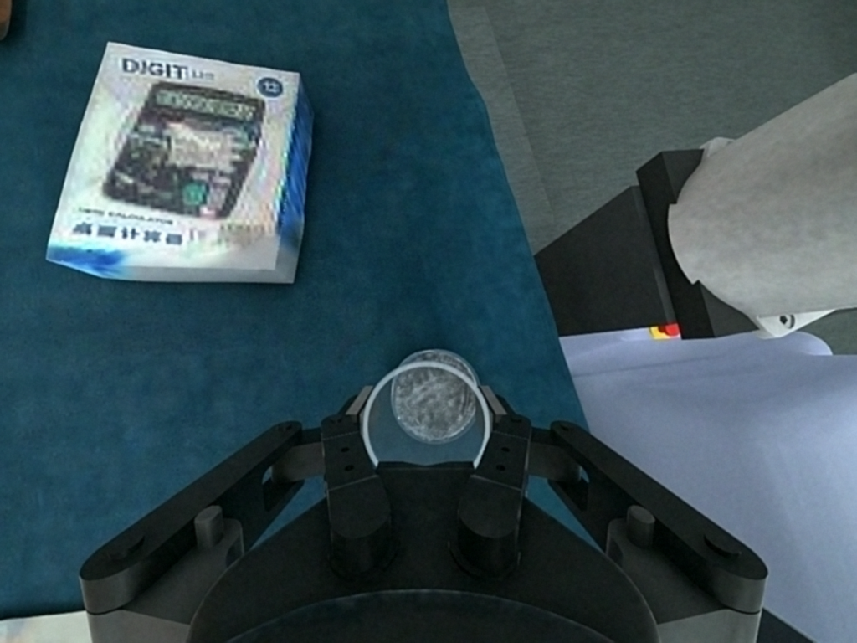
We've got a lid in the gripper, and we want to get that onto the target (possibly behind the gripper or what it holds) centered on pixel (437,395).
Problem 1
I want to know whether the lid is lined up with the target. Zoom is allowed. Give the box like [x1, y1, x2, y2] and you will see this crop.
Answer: [310, 310, 510, 510]
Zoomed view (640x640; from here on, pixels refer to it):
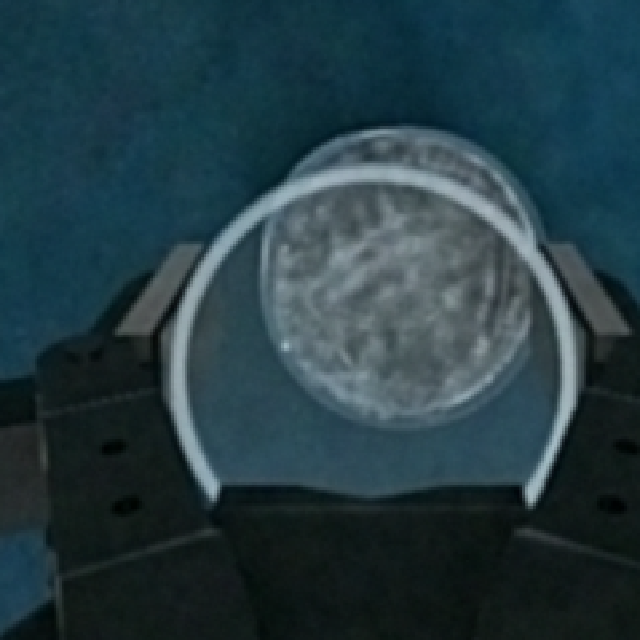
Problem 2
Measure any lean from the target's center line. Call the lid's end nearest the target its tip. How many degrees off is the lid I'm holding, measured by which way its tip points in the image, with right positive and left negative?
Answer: 8°
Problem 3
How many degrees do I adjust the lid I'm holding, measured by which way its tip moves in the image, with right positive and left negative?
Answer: -8°
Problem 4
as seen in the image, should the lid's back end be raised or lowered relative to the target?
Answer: it should be raised.
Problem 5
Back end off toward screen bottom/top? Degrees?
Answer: Toward screen bottom, 4°
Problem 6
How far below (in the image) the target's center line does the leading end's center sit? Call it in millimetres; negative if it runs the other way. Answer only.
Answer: 6.7
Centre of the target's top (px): (409, 275)
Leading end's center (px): (374, 355)
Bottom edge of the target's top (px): (410, 431)
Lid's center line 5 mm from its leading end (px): (373, 366)
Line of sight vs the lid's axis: 18°
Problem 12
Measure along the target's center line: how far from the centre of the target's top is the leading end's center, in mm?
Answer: Unclear from nearly end-on: probably 22 to 40 mm. A look from the side would help.
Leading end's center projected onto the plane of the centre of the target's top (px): (353, 311)
